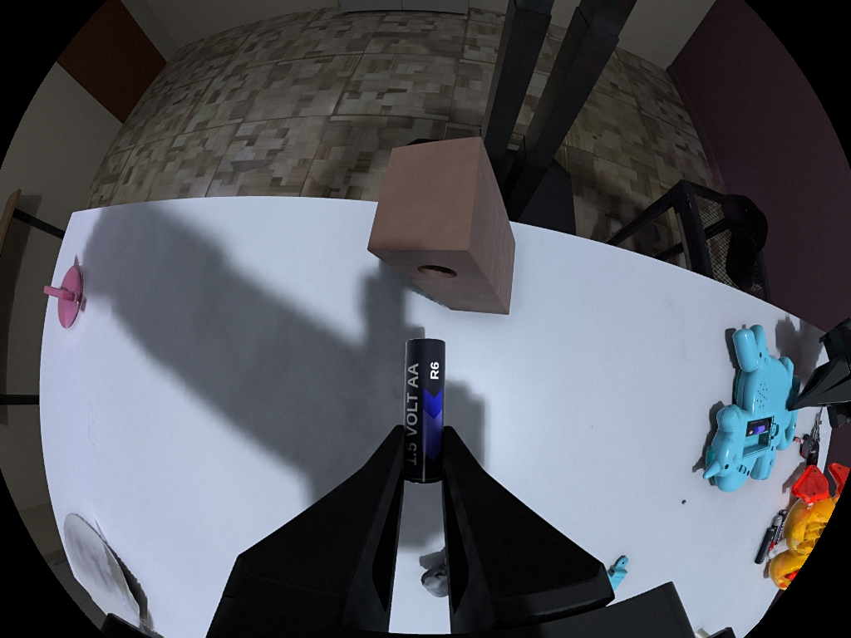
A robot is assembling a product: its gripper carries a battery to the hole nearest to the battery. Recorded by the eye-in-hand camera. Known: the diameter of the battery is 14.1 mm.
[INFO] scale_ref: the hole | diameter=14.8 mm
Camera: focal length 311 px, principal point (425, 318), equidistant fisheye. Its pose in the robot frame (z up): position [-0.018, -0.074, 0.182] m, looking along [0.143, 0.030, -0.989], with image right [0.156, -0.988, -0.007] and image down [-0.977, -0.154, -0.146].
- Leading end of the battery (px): (425, 340)
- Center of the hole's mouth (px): (437, 272)
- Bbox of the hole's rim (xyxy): [417, 265, 457, 278]
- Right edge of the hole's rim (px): (457, 275)
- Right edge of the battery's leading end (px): (445, 341)
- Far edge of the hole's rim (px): (436, 277)
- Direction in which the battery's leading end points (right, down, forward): [0.02, -0.97, 0.24]

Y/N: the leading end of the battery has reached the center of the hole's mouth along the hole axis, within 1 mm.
No
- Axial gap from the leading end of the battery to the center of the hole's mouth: 2.57 cm
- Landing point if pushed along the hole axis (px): (436, 272)
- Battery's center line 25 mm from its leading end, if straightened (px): (414, 410)

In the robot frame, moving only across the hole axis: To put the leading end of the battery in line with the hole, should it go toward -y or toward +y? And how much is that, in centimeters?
0.03 cm -y

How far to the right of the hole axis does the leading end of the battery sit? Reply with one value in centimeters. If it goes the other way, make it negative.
-0.02

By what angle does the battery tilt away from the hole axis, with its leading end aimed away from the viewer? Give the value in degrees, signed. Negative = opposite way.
6

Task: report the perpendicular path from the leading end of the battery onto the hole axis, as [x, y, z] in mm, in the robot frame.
[0.0, -0.3, 0.2]

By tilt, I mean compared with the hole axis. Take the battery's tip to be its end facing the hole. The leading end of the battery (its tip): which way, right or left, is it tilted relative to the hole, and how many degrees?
Left, 8°

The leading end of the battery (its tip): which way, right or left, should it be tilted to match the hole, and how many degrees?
Right, 8°

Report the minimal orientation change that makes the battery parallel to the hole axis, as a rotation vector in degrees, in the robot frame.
[0, -5, -8]

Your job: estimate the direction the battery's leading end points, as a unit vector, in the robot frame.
[0.99, 0.14, -0.09]
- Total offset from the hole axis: 0.03 cm
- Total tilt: 10°
